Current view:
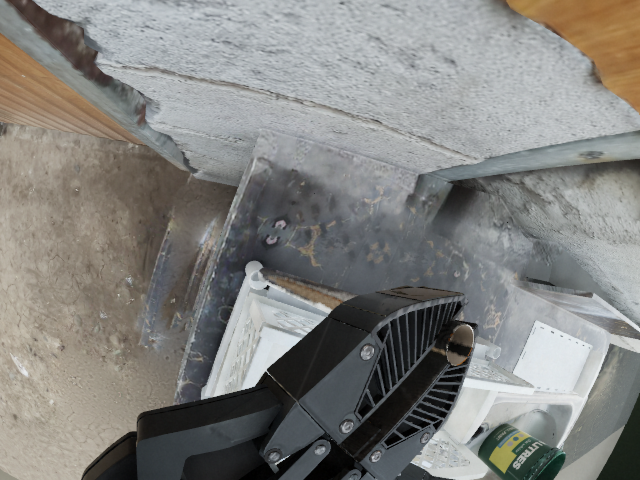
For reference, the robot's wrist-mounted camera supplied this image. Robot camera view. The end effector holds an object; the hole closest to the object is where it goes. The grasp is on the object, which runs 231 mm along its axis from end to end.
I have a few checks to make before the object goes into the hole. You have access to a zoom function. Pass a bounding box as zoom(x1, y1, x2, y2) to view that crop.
zoom(220, 220, 320, 320)
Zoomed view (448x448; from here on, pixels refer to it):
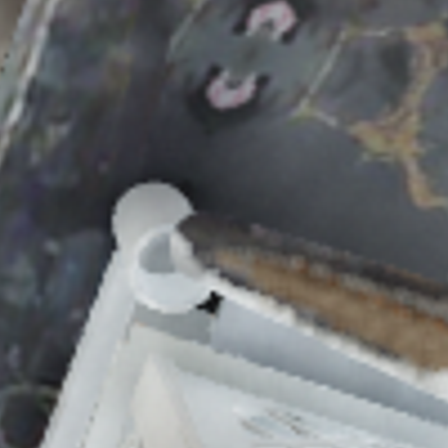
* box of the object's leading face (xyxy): [169, 210, 238, 281]
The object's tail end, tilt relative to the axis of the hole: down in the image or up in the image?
up
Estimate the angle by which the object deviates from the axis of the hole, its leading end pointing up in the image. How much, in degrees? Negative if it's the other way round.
-5
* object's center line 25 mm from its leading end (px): (240, 260)
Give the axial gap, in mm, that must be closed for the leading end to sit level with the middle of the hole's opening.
Can't tell exactly when looking along the axis: about 0 to 30 mm. A side view would help.
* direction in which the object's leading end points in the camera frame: [-0.44, -0.01, 0.90]
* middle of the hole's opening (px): (173, 268)
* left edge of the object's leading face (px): (169, 248)
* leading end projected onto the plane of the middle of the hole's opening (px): (202, 242)
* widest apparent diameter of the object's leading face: 72 px
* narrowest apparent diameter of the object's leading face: 68 px
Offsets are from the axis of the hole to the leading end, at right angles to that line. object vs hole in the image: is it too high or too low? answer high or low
high
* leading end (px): (204, 246)
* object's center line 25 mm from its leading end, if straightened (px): (219, 272)
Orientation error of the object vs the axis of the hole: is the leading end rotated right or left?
left
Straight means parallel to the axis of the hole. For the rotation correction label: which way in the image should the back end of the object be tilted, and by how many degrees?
Left, 10°
